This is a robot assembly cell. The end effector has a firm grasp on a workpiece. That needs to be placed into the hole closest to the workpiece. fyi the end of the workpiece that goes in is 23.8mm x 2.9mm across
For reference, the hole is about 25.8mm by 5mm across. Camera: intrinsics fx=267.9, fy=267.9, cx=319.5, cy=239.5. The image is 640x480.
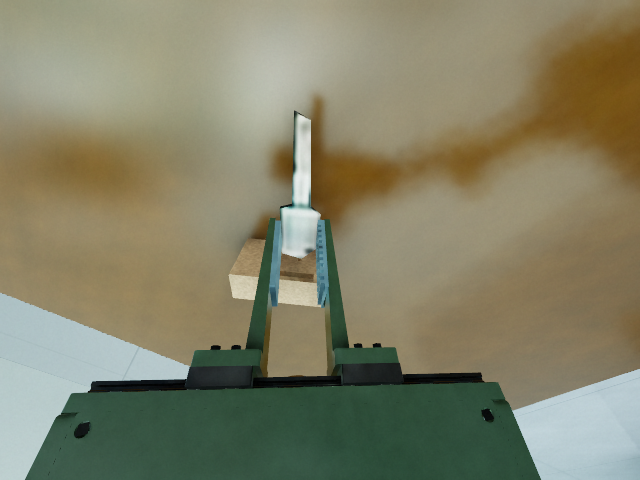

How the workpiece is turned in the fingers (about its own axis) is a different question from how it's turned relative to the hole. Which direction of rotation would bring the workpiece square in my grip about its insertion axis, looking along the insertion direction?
Counterclockwise
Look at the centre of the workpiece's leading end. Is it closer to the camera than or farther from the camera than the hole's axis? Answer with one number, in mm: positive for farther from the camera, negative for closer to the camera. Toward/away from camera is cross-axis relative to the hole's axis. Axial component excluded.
-0.2
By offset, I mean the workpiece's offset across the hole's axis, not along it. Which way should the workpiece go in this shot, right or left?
It should go left.
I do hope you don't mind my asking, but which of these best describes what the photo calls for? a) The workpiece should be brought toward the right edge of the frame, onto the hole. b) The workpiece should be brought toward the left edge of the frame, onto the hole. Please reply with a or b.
b
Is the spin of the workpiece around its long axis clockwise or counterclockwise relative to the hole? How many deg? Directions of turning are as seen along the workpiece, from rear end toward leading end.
3 deg counterclockwise
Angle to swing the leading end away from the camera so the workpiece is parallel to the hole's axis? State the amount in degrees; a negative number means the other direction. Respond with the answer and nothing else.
0
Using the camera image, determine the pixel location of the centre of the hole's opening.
(295, 274)
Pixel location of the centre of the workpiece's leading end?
(298, 257)
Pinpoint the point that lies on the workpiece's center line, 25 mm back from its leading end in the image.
(299, 226)
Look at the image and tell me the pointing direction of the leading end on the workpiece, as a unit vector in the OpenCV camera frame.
[-0.06, 0.81, 0.59]
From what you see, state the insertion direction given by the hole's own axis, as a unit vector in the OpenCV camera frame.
[-0.06, 0.81, 0.59]
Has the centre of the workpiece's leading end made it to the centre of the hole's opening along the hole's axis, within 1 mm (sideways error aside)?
No
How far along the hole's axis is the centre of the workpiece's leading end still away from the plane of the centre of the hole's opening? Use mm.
16.8 mm
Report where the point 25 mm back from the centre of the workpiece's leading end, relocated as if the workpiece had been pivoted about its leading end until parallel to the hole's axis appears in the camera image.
(299, 226)
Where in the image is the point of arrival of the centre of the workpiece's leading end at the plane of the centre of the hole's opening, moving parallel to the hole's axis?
(298, 275)
